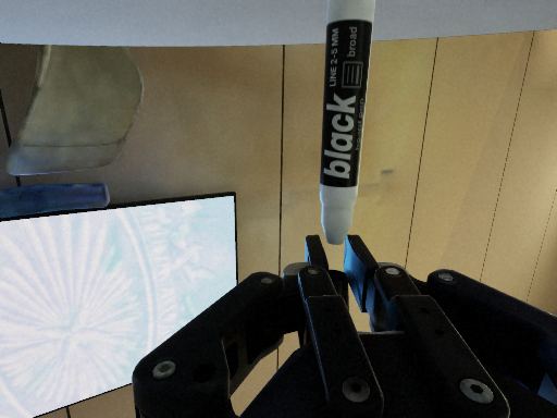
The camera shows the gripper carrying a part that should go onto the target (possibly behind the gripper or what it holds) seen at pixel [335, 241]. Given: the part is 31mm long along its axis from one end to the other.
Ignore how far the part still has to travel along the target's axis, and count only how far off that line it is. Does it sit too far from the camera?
Yes.
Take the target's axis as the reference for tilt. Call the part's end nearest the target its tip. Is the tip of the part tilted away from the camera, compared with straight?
Yes
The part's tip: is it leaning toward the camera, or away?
away
